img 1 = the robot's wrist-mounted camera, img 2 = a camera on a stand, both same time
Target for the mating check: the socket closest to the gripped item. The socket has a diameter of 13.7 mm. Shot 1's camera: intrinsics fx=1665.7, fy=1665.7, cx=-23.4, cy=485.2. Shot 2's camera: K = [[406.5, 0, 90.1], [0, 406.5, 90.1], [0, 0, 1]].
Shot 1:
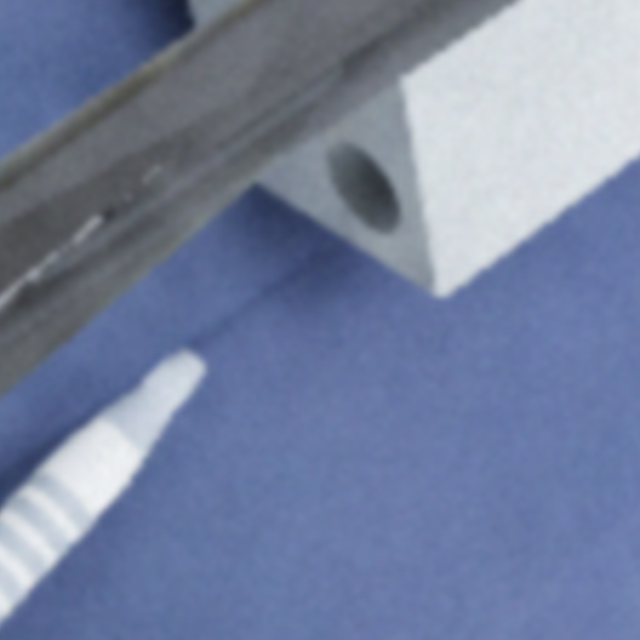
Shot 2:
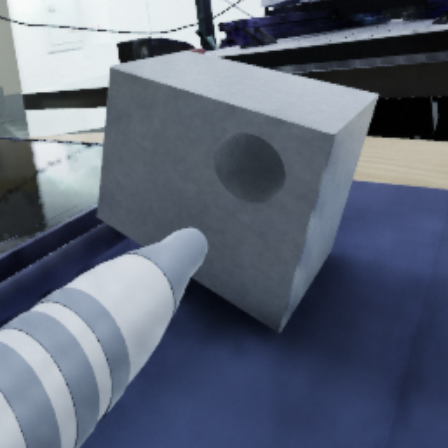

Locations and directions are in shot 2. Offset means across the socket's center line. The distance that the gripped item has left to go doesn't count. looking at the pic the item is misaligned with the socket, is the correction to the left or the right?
to the left
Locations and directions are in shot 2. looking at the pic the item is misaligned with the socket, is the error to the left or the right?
to the right
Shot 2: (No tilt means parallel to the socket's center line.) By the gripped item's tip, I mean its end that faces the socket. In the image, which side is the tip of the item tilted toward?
Left
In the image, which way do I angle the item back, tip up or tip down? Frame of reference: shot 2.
Tip up
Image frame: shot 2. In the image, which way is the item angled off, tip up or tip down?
Tip down
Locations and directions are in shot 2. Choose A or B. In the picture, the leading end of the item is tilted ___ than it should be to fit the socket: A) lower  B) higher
A
